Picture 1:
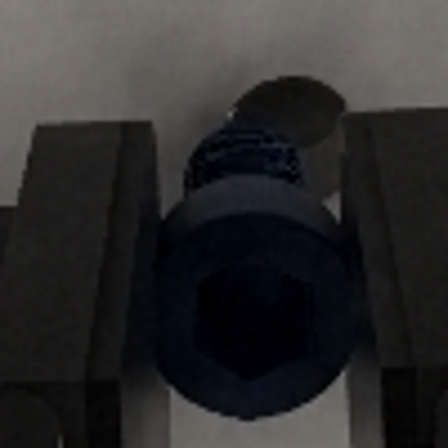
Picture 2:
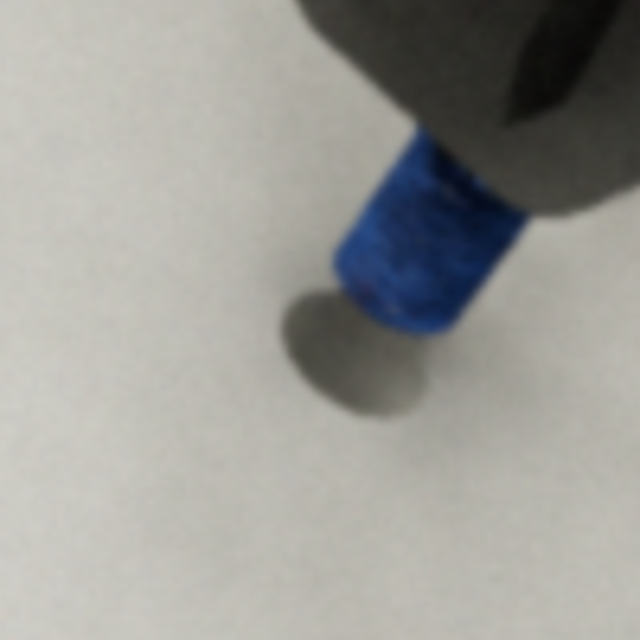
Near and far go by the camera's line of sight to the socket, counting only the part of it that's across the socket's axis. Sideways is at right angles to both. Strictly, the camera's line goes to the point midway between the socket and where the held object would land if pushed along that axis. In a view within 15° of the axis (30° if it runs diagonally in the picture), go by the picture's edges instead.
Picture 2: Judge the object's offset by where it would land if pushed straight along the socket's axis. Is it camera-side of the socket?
No.
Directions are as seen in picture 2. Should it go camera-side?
Yes.
